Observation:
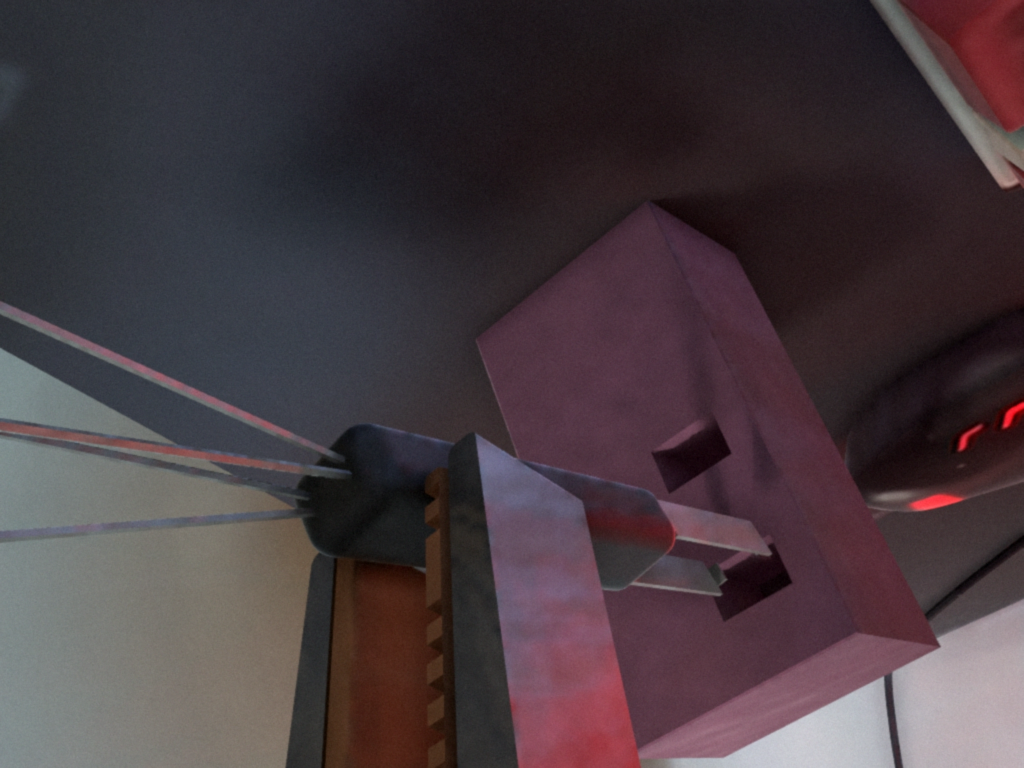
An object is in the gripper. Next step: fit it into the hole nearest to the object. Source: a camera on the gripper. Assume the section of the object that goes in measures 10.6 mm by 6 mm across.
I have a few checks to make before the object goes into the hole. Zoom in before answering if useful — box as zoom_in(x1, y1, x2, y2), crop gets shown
zoom_in(550, 430, 830, 710)
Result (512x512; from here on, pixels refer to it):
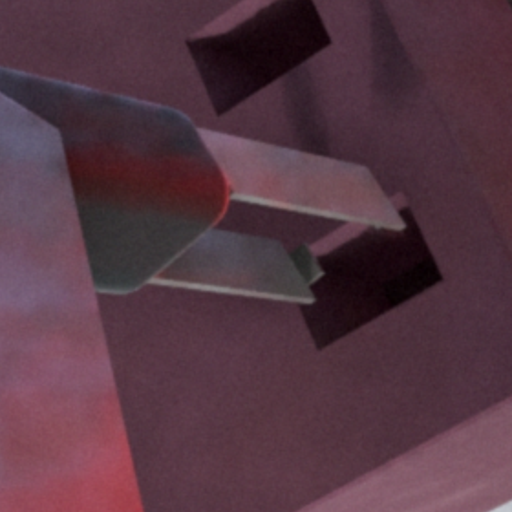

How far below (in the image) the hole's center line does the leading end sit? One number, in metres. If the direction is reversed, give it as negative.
-0.003

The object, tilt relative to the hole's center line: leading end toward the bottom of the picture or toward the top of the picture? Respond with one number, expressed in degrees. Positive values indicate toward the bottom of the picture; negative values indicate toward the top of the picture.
-2

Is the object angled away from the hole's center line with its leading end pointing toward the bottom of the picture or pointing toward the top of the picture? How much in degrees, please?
up, 2 degrees

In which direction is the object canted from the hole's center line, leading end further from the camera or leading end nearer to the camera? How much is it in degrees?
further, 1 degree

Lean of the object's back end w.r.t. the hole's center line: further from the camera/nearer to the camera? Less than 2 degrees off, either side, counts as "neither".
neither

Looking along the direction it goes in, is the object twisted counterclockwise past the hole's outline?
Yes.

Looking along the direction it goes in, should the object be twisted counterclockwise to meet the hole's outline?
No.
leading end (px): [341, 236]
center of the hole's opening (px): [359, 271]
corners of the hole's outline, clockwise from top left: [280, 263], [401, 190], [443, 279], [318, 351]
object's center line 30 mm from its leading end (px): [135, 199]
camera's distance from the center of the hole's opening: 18.6 cm
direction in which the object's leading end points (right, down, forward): [0.63, 0.20, 0.75]
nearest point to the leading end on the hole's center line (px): [333, 265]
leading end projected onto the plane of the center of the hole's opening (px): [367, 242]
